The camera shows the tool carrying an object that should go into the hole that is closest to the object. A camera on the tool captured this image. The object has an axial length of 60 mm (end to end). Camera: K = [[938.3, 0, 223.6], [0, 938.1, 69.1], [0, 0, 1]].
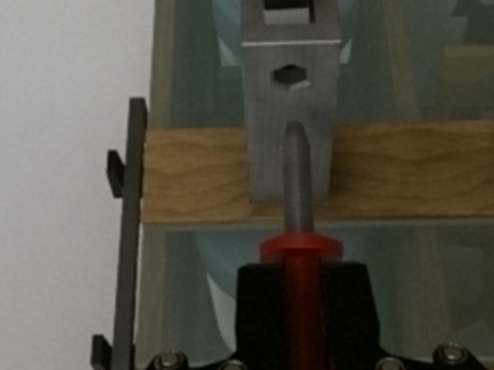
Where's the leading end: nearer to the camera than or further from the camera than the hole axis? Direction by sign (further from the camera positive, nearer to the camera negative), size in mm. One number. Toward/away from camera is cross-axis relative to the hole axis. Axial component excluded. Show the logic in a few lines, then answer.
Leading end at [294, 124], hole at [290, 77]
Gap along the axis ≈ 8.4 mm
Pushed straight in, it lands at [292, 91]
Its miss has a component of 13.5 px further from the camera
Scale that way ≈ 2.71 px/mm
Offset = 13.5 / 2.71 = 5.0 mm
Final answer: 5.0
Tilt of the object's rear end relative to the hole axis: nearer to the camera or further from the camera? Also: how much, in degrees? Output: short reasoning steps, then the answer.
If it were straight, the object would be seen about 57° from end-on
It's seen about 63° from end-on
Its rear end leans 63 - 57 = 6° further from the camera, so its leading end points nearer to the camera
Final answer: further, 6 degrees
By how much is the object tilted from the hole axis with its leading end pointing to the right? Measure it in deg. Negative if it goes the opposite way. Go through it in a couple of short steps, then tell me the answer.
Leading end at [294, 124]
50 mm back along its center line: [305, 369]
If it were straight, that would be at [307, 362]
The difference has a component of 1.9 px to the left
At about 5.6 px/mm, that's 1.9 / 5.6 = 0.3 mm
Its rear end leans asin(0.3 / 50) = 0° that way
Final answer: 0
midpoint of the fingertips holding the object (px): [301, 273]
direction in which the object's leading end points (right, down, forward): [0.00, -0.86, 0.51]
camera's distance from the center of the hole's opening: 19.7 cm
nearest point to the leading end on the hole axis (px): [292, 111]
